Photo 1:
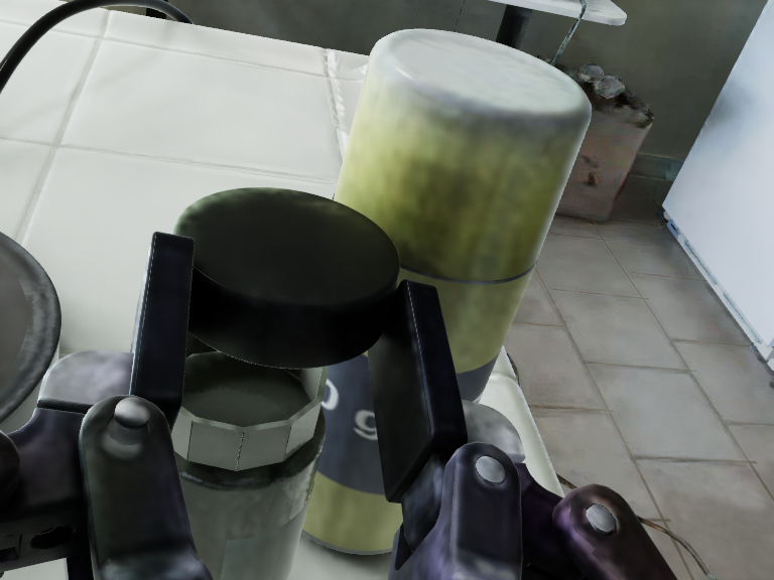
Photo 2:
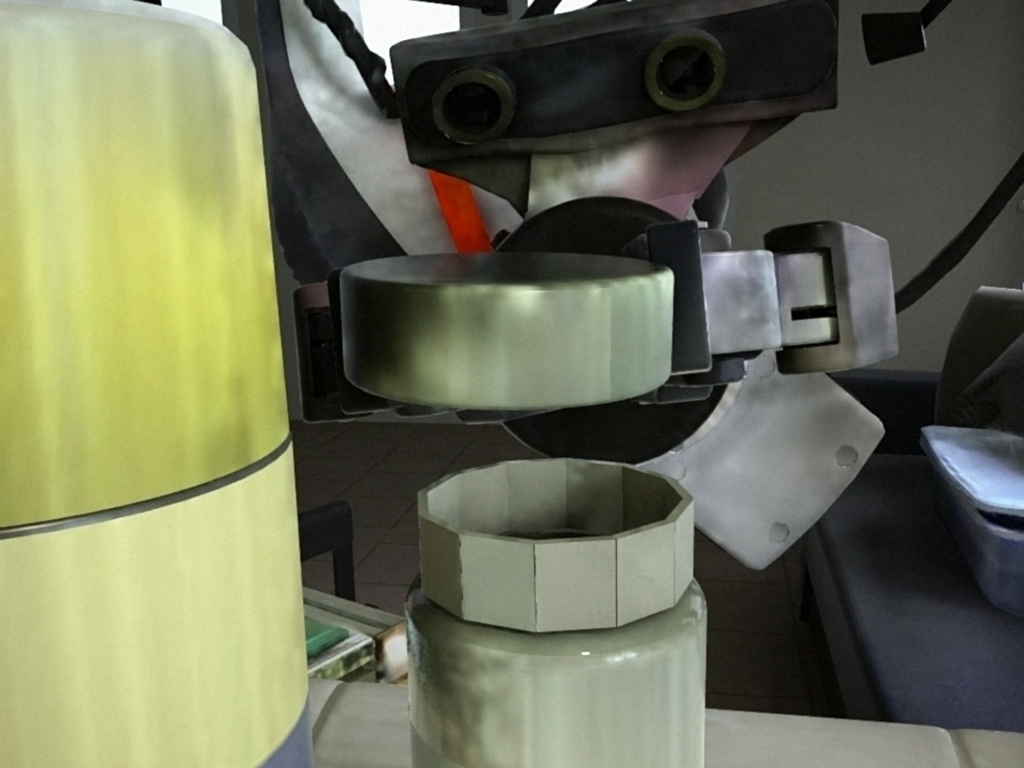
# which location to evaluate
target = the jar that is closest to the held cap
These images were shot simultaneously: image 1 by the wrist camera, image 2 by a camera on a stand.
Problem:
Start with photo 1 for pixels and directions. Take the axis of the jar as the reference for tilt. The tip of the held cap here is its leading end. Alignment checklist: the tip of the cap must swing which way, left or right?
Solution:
left

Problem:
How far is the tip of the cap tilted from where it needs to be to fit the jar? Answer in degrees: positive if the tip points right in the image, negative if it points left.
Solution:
+2°

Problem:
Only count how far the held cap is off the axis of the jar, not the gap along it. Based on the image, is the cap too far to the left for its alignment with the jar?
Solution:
No

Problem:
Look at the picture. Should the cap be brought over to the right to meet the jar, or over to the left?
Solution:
left

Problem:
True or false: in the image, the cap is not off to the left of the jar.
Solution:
True

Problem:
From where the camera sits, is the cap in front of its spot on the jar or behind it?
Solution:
behind

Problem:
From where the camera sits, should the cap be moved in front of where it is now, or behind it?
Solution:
in front
